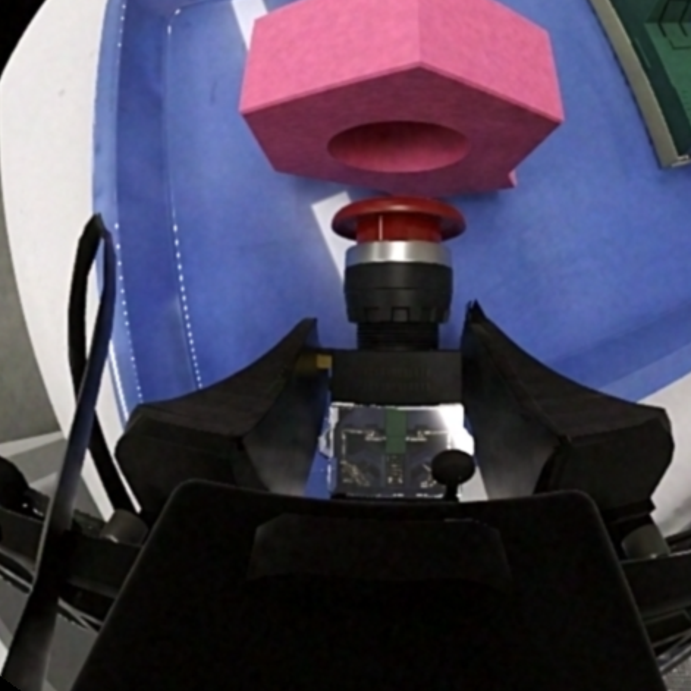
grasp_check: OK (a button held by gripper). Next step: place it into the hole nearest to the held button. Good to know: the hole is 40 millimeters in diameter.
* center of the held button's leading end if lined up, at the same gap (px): [399, 205]

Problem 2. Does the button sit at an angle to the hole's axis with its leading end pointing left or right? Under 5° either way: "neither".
neither
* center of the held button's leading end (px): [398, 209]
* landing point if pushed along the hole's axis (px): [398, 156]
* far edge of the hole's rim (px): [399, 172]

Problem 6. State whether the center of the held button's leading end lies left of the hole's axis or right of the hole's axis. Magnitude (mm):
left, 0.2 mm

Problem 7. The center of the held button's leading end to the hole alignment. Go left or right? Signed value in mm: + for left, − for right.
-0.2
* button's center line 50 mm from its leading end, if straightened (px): [398, 390]

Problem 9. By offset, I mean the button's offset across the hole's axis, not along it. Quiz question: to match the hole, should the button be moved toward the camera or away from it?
Toward it

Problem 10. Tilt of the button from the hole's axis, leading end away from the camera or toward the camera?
away
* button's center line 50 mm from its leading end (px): [397, 392]
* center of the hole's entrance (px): [399, 150]
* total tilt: 5.1°
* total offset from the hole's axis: 5.0 mm
